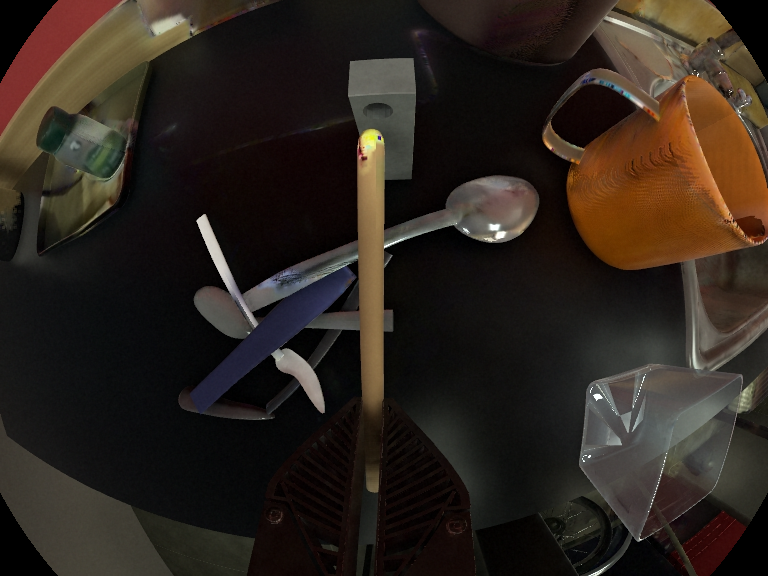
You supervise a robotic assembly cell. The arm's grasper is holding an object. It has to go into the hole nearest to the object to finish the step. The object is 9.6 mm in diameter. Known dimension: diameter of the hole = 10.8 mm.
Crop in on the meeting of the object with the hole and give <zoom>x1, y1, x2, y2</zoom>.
<zoom>290, 70, 440, 220</zoom>
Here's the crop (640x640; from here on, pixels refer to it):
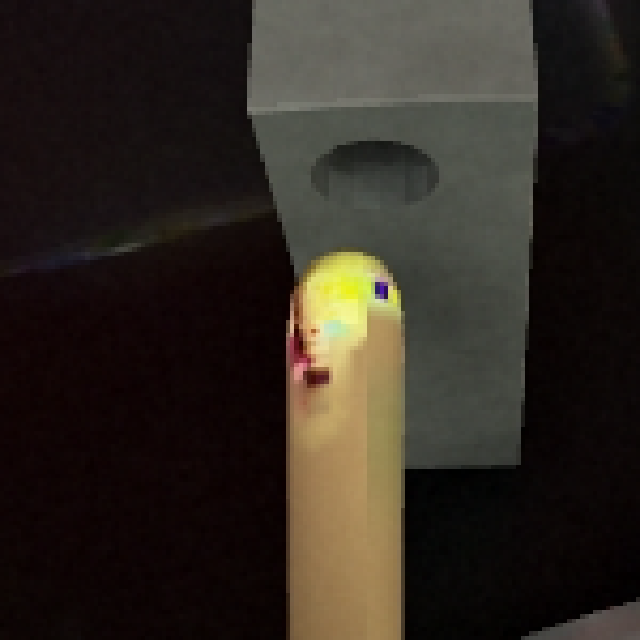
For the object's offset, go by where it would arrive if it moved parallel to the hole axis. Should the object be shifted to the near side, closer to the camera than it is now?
Yes
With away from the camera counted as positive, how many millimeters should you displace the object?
-4.6 mm
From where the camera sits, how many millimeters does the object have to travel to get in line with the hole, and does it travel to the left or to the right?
2.4 mm, to the right
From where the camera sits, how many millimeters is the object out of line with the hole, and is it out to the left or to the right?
2.4 mm, to the left
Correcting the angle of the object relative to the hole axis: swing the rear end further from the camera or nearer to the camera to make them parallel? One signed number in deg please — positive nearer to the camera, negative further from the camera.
3
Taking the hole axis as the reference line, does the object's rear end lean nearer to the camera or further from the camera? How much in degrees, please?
Further, 3°
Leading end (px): (346, 257)
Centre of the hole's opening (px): (375, 176)
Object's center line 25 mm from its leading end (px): (346, 532)
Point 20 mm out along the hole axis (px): (375, 382)
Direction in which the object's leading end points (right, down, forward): [-0.01, -1.00, -0.04]
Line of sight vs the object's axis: 62°
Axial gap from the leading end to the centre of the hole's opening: 5.5 mm
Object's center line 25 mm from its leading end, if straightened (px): (345, 526)
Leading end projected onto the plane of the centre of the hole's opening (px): (347, 205)
